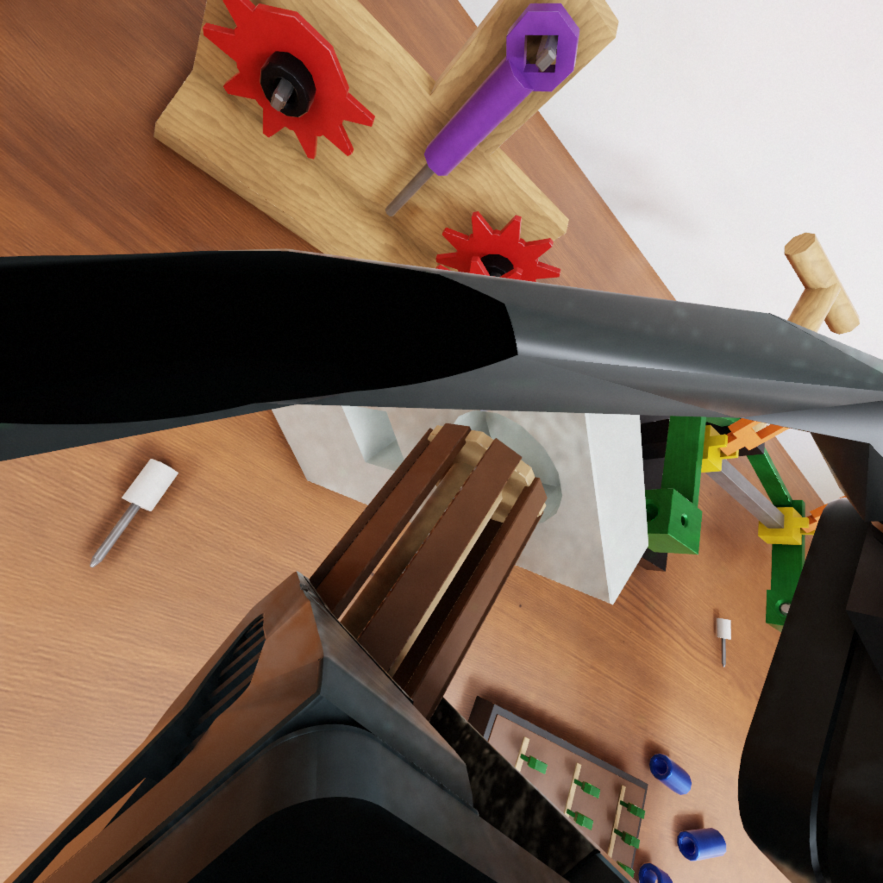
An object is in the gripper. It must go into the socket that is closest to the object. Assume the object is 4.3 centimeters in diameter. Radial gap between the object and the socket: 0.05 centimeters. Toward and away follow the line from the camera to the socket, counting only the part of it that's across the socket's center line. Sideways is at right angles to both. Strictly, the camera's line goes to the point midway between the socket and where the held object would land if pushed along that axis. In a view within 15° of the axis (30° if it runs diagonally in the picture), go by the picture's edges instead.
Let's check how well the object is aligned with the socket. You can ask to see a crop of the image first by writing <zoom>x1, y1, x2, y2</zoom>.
<zoom>200, 230, 640, 670</zoom>
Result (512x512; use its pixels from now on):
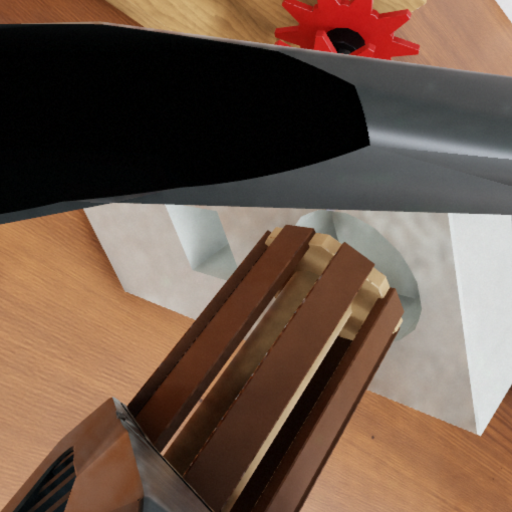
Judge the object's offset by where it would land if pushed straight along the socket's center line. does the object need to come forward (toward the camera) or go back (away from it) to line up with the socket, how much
back, 4 mm
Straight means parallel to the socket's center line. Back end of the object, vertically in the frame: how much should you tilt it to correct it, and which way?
11°, up
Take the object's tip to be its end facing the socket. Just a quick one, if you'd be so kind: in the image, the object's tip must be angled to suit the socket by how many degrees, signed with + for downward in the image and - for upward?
+11°
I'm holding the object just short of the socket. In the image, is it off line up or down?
up
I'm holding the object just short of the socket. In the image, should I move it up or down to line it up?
down
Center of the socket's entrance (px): (350, 278)
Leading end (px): (328, 284)
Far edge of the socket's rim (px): (318, 308)
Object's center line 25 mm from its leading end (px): (278, 358)
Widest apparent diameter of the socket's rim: 159 px
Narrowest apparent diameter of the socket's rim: 96 px
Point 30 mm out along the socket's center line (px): (282, 344)
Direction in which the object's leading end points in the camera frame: [0.53, -0.69, 0.49]
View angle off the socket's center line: 52°
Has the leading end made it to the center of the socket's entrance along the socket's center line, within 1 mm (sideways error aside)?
No
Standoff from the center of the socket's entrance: 10 mm
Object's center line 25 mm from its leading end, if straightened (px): (267, 341)
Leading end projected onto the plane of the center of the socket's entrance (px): (348, 264)
